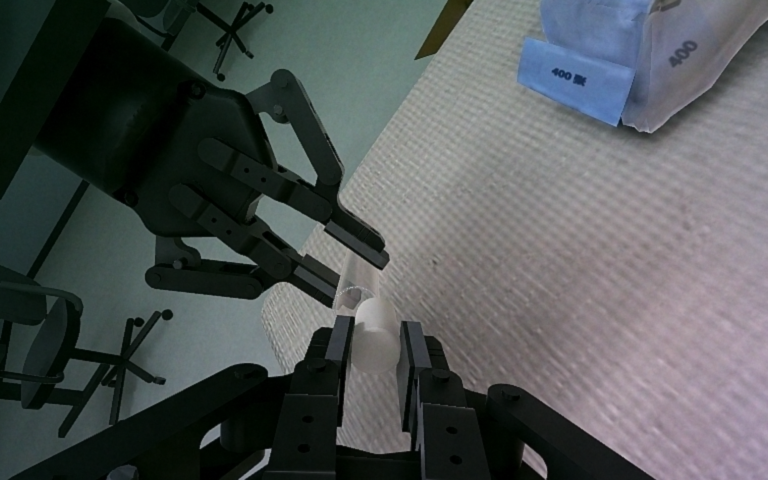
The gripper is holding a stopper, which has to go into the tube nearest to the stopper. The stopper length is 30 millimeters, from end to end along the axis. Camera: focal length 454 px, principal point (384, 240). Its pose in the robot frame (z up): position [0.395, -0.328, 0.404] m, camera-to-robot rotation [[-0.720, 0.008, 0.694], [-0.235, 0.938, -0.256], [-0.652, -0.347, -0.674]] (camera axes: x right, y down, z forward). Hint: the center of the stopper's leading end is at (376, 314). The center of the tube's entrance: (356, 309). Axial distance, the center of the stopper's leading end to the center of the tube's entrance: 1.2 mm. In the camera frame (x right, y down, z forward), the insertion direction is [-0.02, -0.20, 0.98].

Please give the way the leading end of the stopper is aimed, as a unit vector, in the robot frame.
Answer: [0.66, -0.53, -0.53]
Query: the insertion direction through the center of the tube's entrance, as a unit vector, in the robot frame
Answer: [0.69, -0.43, -0.58]
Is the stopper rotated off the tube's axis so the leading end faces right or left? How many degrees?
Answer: Right, 1 degree
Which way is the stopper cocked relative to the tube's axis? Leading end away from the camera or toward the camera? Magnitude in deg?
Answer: Toward, 7 degrees
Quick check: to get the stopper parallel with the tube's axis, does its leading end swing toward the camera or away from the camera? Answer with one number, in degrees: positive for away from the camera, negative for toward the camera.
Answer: 7
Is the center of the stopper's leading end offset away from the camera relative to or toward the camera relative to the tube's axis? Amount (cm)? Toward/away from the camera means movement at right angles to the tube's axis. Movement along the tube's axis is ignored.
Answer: Away, 0.1 cm
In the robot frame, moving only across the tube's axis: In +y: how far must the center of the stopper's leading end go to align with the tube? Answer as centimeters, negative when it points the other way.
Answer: 0.0
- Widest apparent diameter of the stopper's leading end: 39 px
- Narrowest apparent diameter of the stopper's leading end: 35 px
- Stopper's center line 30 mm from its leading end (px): (374, 353)
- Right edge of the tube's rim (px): (377, 310)
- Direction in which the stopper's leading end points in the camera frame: [0.00, -0.31, 0.95]
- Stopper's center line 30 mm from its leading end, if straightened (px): (376, 344)
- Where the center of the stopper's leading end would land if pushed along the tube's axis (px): (376, 313)
